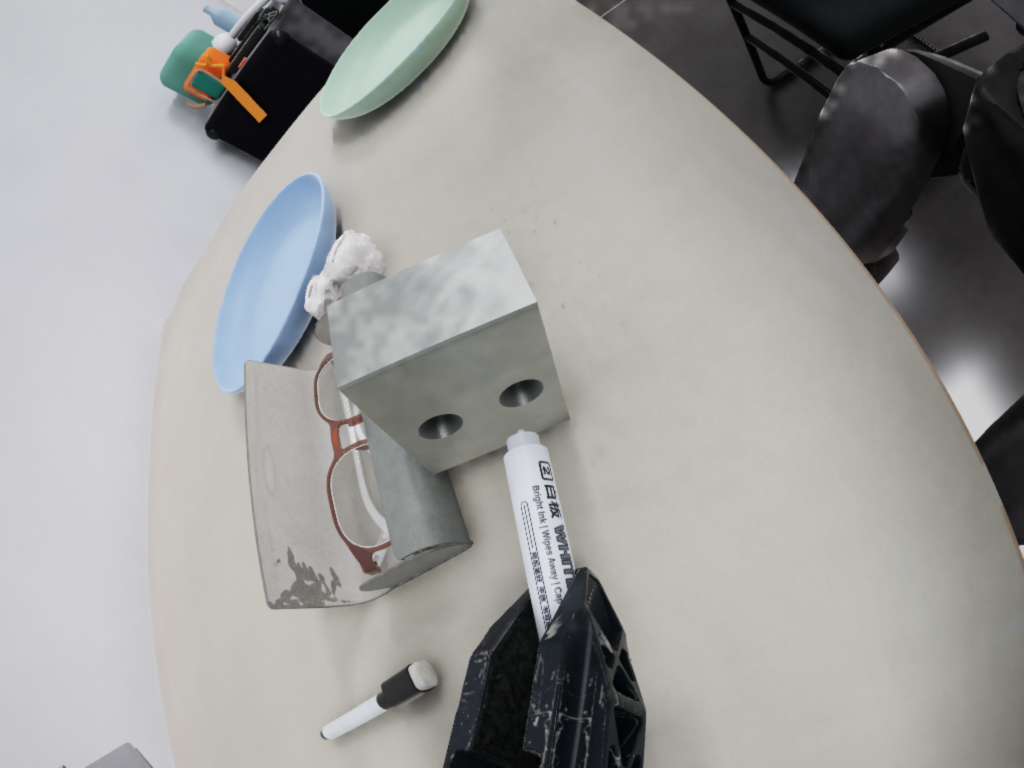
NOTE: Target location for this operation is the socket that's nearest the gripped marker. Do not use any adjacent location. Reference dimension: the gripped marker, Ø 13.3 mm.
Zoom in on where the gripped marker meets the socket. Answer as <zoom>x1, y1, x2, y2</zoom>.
<zoom>400, 330, 690, 620</zoom>
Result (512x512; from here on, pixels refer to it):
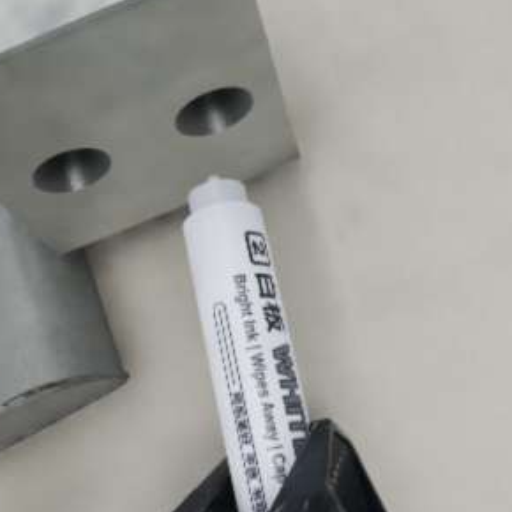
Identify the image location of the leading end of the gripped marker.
[212, 176]
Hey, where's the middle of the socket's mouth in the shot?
[214, 112]
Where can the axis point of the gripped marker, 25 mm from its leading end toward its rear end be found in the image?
[241, 312]
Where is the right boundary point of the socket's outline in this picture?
[253, 97]
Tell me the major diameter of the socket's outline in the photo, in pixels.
83 px
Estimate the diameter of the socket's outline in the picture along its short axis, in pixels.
41 px
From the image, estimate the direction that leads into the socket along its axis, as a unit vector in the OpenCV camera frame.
[-0.32, -0.80, 0.52]
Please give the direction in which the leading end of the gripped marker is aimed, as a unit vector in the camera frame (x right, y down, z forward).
[-0.18, -0.84, 0.52]
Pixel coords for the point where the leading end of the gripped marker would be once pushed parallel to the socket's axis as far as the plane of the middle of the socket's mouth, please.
[191, 121]
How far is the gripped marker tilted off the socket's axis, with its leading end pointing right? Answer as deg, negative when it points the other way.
8.3
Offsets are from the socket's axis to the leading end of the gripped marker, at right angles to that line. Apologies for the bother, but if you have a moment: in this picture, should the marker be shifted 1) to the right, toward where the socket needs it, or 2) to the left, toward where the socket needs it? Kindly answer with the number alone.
1
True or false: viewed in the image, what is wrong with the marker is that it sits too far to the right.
False
